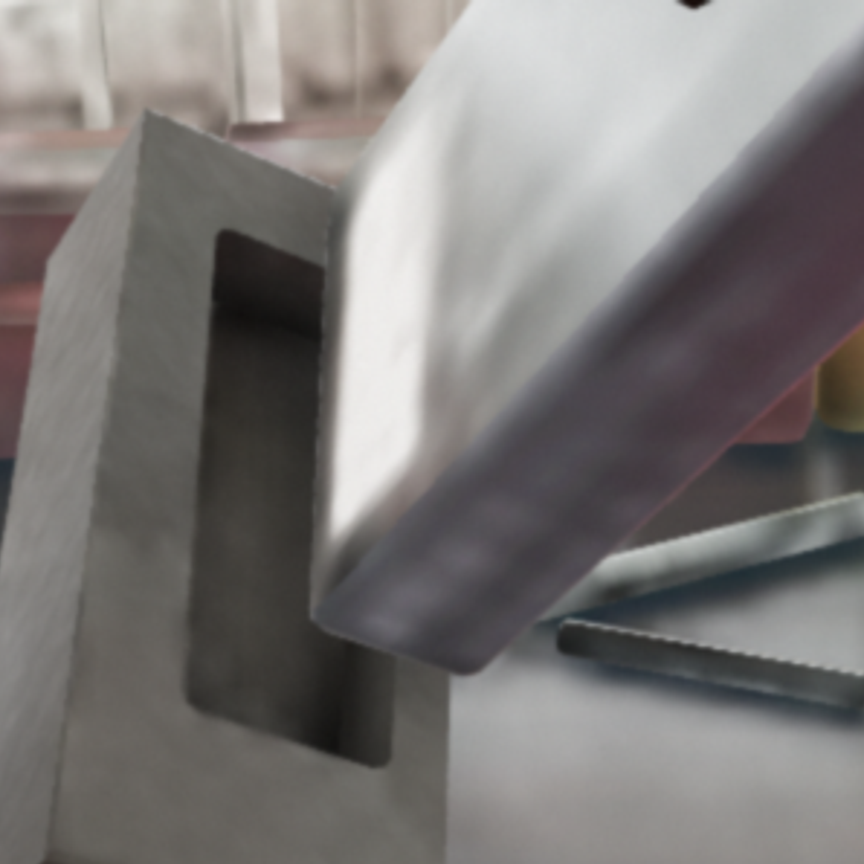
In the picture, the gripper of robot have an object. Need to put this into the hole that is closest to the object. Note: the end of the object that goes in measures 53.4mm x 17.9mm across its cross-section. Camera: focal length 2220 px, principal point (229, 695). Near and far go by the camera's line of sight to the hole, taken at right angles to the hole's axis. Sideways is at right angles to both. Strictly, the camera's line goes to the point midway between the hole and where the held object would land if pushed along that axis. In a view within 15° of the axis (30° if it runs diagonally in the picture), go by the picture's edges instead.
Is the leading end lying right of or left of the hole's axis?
right
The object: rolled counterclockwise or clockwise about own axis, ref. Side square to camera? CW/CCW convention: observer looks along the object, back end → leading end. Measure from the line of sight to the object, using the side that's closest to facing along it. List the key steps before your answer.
Across its leading end, its midline runs from (308, 401) to (471, 461)
Square to the camera, that would run from (321, 370) to (460, 493)
So it's rolled about 29° counterclockwise
So: counterclockwise
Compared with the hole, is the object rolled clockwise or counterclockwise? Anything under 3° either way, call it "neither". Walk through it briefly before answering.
Across its leading end, its midline runs from (308, 401) to (471, 461)
Matched to the hole, that would run from (308, 401) to (471, 461)
So it's rolled about 0°
So: neither
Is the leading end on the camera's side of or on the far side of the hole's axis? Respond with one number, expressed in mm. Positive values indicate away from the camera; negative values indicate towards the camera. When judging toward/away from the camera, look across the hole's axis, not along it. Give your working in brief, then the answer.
Leading end at (391, 432), hole at (299, 483)
Gap along the axis ≈ 10.1 mm
Pushed straight in, it lands at (340, 487)
Its miss has a component of 24.5 px away from the camera
Scale that way ≈ 7.21 px/mm
Offset = 24.5 / 7.21 = 3.4 mm
So: 3.4
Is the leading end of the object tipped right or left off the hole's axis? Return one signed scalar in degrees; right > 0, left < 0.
1
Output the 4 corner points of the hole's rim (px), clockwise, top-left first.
(218, 223), (410, 303), (390, 774), (167, 700)
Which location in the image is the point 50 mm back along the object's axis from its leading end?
(700, 79)
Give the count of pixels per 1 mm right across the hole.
10.2
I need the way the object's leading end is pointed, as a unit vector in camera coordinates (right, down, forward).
[-0.43, 0.46, 0.78]
